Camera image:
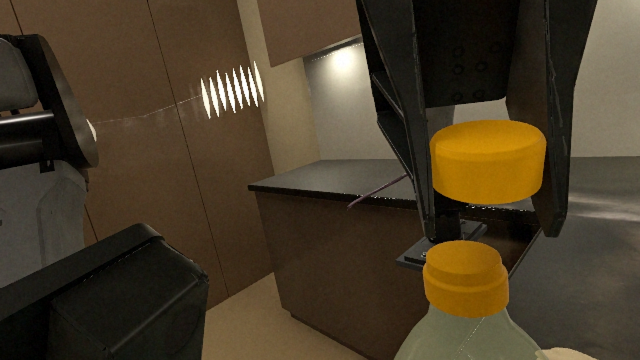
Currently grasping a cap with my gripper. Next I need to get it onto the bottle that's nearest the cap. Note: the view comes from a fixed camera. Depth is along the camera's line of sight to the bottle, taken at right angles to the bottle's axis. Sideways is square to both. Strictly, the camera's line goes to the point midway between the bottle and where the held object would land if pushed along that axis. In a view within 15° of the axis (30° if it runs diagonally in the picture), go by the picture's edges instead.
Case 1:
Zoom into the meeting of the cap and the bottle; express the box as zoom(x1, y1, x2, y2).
zoom(310, 40, 630, 360)
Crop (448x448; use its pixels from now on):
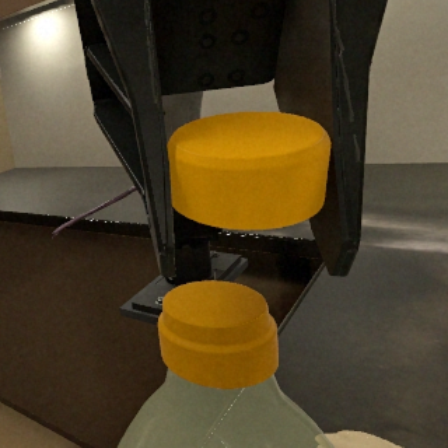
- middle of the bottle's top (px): (212, 301)
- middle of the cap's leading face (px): (241, 195)
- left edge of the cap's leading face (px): (169, 196)
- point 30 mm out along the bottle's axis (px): (203, 199)
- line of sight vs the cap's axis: 63.1°
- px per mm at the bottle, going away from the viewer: 1.7
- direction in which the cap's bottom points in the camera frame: [0.19, 0.89, 0.41]
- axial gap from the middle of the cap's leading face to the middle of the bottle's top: 33 mm
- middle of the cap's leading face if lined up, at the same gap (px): (202, 188)
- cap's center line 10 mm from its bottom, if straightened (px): (238, 154)
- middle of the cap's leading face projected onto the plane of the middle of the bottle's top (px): (250, 319)
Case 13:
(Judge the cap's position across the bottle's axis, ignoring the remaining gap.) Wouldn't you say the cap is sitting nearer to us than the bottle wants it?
Yes
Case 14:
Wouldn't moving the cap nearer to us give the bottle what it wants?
No
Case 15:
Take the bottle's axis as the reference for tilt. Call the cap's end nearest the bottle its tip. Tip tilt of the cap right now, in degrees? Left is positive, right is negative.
+4.0°
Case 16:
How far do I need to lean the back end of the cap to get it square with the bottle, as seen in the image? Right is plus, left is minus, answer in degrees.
-4.0°
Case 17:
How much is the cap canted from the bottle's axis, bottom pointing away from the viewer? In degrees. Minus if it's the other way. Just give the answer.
11.1
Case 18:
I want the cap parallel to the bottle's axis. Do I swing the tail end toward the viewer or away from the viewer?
away
